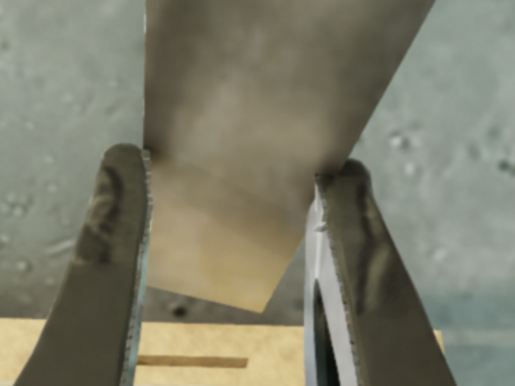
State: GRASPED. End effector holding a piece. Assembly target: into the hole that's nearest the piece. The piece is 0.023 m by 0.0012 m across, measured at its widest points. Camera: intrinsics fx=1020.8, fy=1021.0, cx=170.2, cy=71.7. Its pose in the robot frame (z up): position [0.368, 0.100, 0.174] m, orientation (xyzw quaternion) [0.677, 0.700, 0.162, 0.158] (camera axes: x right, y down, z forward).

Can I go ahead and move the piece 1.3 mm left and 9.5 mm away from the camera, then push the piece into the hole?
Not yet. That move goes the wrong way. Swing the piece's tail end 10 degrees away from the camera, pivoting on its leading end. Twist it 12 degrees counterclockwise, as seen from its tail end. Move the piece 1.3 mm left and 9.5 mm towards the camera. Then push it straight in.
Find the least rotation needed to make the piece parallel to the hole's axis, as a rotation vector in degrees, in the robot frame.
[0, -10, 0]
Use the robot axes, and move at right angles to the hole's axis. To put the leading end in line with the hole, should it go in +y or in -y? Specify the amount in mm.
-y, 2.4 mm
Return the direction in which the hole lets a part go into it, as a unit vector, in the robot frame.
[0.88, 0.00, -0.48]
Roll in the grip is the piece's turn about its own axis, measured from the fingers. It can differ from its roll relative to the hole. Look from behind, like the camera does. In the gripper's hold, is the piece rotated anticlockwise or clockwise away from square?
It's rotated clockwise by 9 degrees.
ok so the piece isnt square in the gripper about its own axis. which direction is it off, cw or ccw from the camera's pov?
cw
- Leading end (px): x=201, y=295
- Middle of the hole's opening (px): x=186, y=361
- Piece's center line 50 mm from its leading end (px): x=222, y=219
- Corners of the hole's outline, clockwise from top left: x=122, y=354, x=249, y=357, x=249, y=368, x=122, y=365
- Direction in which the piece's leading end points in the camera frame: [-0.03, 0.41, 0.91]
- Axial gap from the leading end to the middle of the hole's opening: 9.3 mm
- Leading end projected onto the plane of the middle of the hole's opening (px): x=199, y=314
